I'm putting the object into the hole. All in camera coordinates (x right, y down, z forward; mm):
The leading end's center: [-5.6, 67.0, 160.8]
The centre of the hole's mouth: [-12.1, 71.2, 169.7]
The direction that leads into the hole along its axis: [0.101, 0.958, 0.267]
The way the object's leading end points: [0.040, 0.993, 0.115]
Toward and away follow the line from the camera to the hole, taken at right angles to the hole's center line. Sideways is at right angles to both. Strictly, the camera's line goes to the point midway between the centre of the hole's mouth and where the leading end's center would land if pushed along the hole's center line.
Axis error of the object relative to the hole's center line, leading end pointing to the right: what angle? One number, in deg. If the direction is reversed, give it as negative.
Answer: -5

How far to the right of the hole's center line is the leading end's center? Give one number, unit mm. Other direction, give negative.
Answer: 6.0

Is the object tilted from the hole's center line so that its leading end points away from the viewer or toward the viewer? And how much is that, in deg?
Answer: 8° toward

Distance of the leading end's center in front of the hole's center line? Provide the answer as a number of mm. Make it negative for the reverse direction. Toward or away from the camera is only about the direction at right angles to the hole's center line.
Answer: 8.4
